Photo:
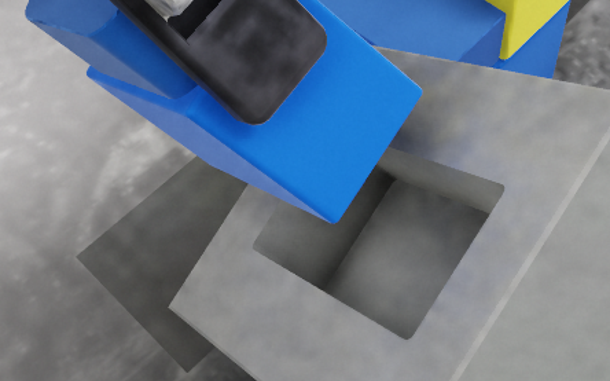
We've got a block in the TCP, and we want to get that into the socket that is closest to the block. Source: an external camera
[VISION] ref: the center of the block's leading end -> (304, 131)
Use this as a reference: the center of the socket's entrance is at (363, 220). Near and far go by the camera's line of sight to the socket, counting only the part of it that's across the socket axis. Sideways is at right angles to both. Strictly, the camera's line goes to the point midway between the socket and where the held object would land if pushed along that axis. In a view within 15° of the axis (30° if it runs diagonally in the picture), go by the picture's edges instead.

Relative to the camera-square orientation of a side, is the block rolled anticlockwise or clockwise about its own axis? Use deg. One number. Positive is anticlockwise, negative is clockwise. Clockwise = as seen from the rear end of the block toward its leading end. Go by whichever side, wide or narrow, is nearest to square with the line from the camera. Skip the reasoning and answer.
9
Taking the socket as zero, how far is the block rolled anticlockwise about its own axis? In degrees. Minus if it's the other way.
0
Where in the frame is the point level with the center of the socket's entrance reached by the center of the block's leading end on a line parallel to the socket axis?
(332, 152)
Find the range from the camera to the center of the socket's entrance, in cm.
23.1 cm
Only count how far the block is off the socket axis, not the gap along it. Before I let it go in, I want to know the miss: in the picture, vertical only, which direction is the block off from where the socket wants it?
Up
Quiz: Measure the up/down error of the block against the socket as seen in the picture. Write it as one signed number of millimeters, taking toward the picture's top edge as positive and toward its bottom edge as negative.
+8 mm
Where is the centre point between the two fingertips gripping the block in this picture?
(235, 77)
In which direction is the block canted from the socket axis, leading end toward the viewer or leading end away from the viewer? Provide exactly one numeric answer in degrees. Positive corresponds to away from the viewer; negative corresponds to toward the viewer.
-1
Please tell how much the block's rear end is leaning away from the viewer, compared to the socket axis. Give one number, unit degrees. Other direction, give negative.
1
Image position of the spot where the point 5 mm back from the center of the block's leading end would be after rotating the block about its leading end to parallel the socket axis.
(288, 118)
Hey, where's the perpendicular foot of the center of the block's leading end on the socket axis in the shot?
(333, 198)
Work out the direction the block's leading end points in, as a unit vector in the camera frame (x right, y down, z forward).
[0.73, 0.52, 0.44]
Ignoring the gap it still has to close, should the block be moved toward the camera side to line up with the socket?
Yes
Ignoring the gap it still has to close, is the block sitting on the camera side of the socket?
No
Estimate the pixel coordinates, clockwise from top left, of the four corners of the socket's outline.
(328, 127), (507, 186), (408, 342), (250, 247)
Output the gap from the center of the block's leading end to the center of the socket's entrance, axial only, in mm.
9
